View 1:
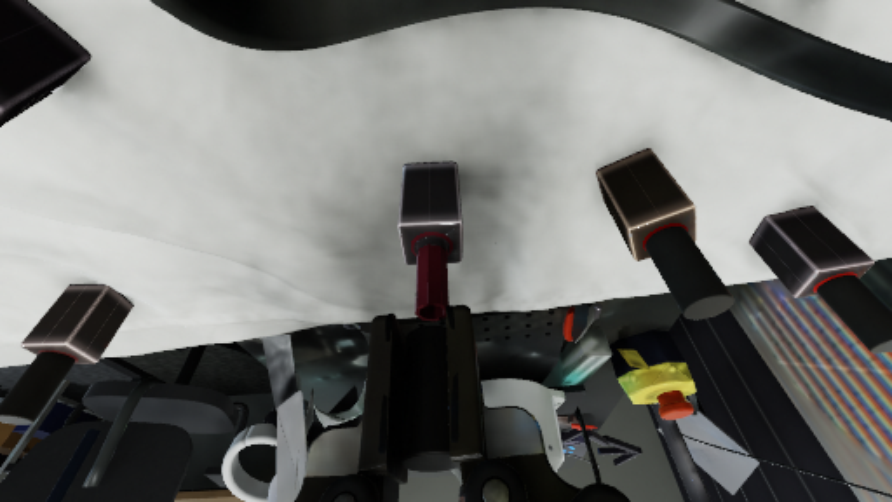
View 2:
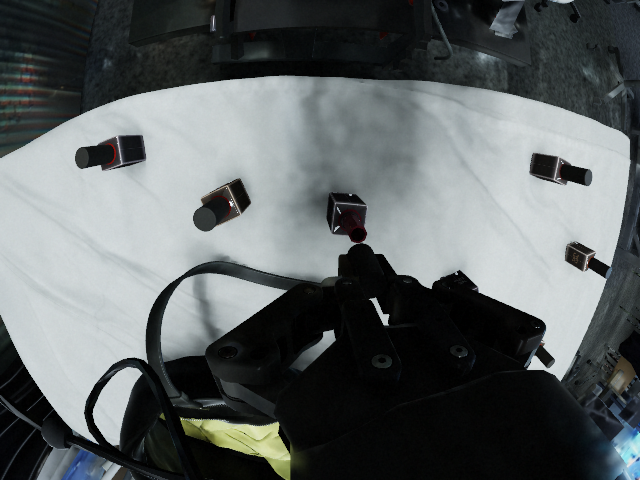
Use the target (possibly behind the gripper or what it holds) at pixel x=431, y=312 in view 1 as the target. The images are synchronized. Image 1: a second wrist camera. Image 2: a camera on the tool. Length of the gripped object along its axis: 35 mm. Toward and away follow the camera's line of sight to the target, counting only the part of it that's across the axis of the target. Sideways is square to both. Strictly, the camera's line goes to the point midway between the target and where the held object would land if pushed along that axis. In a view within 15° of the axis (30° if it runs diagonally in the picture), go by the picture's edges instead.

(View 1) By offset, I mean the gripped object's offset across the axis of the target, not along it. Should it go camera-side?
No.
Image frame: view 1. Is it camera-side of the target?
Yes.
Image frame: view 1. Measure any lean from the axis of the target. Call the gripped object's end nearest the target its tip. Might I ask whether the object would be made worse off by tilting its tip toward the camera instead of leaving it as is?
No
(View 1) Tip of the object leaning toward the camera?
No
